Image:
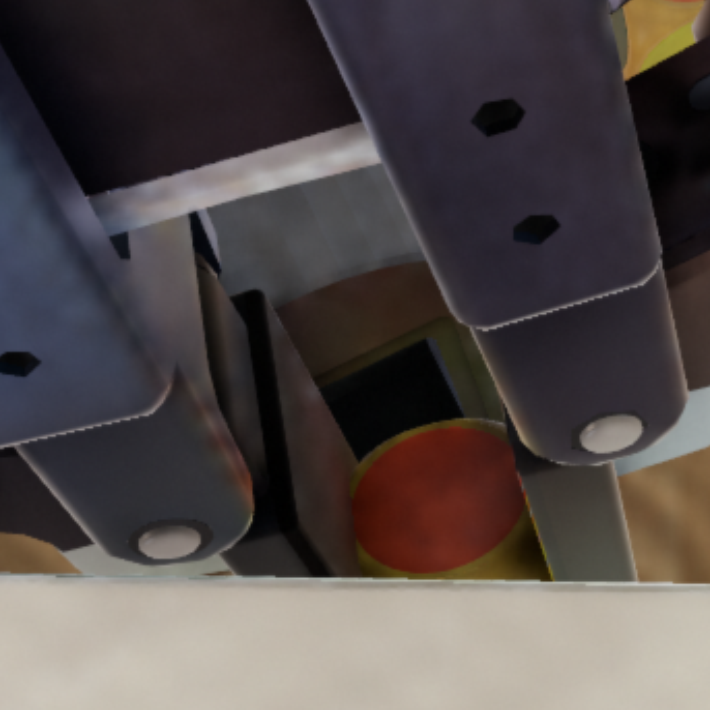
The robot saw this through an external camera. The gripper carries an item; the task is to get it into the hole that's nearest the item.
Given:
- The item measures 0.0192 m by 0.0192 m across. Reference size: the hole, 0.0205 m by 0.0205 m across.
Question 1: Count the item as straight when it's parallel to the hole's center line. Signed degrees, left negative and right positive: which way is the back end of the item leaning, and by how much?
-12.6°

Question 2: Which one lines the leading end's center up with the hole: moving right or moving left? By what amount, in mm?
Left, 5.7 mm

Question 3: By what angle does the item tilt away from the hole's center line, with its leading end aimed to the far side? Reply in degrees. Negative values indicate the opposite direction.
12.4

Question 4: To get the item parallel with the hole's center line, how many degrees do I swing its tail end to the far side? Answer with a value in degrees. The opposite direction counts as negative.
12.4

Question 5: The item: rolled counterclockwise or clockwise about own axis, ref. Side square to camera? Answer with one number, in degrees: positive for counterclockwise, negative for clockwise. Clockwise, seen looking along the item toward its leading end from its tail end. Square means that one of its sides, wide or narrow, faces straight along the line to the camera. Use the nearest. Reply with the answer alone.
7.7

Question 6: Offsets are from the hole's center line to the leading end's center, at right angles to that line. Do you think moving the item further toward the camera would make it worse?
No

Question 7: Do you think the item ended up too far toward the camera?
No

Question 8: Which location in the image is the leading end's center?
[449, 482]

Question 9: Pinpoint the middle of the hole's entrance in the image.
[362, 432]

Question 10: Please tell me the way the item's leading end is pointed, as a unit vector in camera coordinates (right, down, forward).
[-0.12, -0.79, 0.60]

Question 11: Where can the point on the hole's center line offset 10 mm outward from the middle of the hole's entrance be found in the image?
[399, 511]

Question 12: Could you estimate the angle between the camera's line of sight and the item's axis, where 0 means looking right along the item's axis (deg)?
49.8 deg

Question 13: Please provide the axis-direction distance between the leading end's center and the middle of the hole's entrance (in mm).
8.5 mm

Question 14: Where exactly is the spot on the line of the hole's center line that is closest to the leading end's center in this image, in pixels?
[393, 499]

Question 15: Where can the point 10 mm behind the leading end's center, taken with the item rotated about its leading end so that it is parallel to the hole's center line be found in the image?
[489, 564]

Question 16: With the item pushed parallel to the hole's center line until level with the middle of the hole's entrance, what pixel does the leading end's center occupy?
[417, 415]
